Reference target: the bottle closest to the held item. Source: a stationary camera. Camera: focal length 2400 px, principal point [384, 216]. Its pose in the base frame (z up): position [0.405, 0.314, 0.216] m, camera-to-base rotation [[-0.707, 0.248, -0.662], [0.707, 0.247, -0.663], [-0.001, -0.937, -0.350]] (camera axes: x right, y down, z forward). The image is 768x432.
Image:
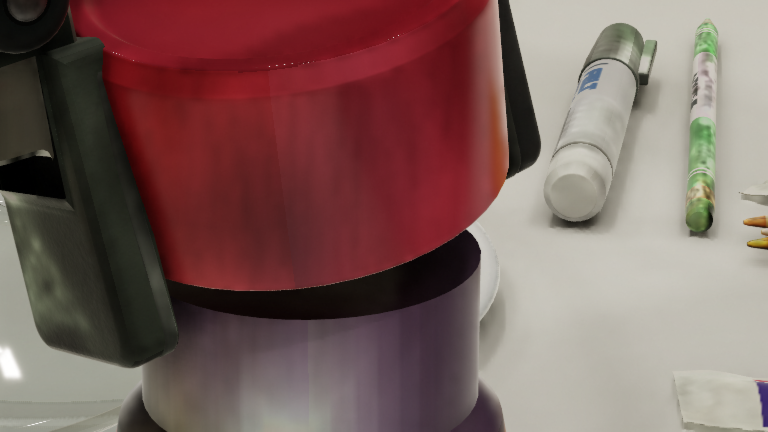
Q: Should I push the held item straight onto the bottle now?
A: Not yet. Swing the held item's tail end 5.7° right and 9.6° to the far side, pivoting on its leading end. Shift the held item 1 mm right. Then guide it straight on.
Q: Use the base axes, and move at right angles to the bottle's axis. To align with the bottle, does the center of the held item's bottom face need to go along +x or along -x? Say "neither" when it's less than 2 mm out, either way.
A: neither
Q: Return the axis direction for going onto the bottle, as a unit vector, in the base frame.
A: [0.00, 0.00, -1.00]
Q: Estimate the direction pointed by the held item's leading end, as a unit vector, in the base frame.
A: [-0.19, -0.05, -0.98]
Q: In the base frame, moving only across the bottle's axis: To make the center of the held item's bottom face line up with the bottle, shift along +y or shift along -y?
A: +y
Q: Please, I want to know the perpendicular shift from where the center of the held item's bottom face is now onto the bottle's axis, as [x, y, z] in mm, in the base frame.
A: [-0.6, 0.7, 0.0]
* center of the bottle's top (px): [308, 252]
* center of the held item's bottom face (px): [299, 176]
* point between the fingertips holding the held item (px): [306, 264]
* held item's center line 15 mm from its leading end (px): [285, 64]
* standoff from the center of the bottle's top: 10 mm
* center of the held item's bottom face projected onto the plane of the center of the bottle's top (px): [300, 252]
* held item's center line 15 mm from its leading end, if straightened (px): [297, 55]
